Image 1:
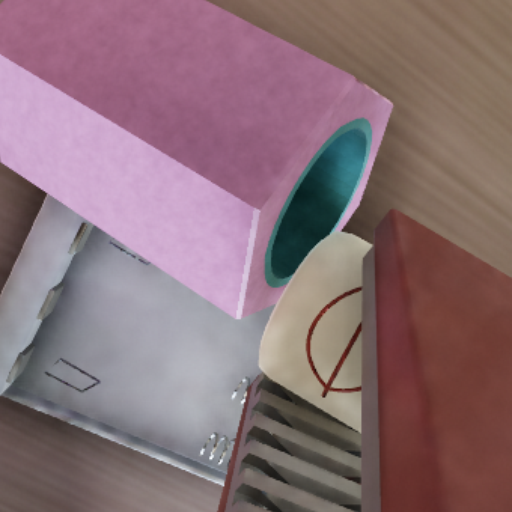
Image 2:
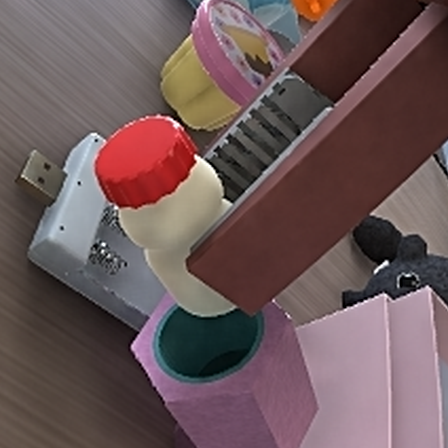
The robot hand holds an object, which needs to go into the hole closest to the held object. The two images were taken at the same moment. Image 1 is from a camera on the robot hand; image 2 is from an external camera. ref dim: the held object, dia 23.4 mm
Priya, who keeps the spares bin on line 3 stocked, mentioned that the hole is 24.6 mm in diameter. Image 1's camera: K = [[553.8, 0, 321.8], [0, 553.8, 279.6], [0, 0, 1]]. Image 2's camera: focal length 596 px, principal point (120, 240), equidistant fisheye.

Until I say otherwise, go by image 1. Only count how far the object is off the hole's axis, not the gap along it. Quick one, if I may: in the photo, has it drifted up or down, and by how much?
Down, 12.9 mm
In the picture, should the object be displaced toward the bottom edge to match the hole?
No
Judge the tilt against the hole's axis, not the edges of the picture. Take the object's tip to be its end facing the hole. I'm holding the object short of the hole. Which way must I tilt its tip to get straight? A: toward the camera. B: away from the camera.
B
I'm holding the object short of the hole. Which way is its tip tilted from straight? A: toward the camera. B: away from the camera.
A
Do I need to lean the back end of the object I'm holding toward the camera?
Yes.
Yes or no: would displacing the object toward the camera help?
No
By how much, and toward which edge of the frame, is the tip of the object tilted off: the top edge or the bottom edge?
2.3° toward the bottom edge
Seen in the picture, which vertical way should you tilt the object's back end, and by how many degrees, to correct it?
Down, 2.3°
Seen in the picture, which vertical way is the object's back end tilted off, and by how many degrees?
Up, 2.3°
